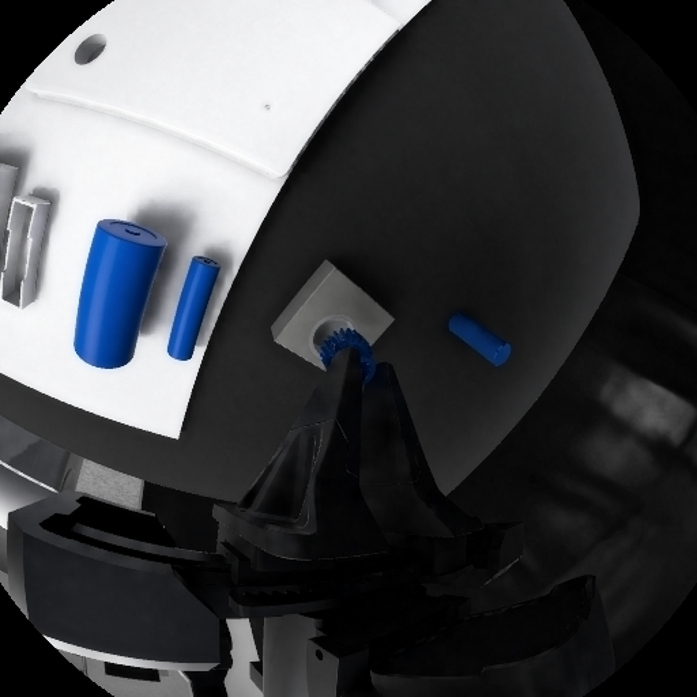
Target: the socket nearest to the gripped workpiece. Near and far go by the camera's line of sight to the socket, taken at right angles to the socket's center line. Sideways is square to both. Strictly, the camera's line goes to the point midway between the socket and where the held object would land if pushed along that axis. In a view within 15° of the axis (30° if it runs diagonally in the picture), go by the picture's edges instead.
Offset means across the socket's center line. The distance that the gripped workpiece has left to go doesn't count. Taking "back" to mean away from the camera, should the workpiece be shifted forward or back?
back
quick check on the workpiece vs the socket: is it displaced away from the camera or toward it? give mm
toward the camera, 5.2 mm
